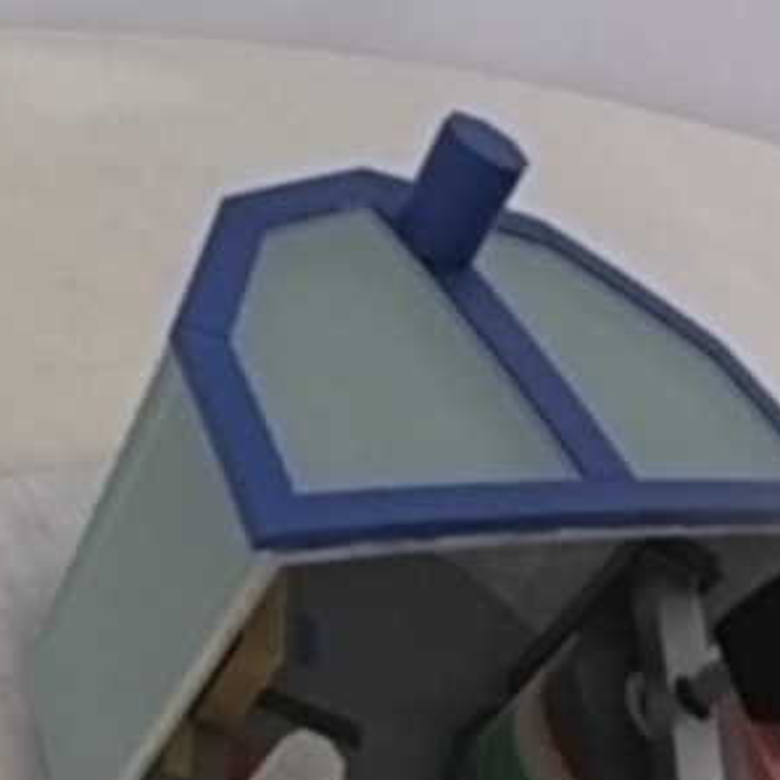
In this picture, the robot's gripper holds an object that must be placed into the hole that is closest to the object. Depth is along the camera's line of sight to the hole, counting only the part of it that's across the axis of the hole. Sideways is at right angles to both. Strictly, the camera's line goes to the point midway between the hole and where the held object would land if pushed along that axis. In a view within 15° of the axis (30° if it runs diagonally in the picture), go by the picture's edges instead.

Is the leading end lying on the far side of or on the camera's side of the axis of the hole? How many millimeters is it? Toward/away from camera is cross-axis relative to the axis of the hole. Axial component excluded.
0.0 mm
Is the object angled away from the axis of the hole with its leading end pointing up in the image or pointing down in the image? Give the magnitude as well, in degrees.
up, 8 degrees
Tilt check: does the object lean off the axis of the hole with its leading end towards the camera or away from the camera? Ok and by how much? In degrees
towards, 2 degrees
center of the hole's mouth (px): [692, 697]
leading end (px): [699, 693]
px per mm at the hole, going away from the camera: 2.3
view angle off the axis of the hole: 56 degrees
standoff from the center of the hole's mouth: 2.3 mm
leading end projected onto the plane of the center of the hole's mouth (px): [693, 698]
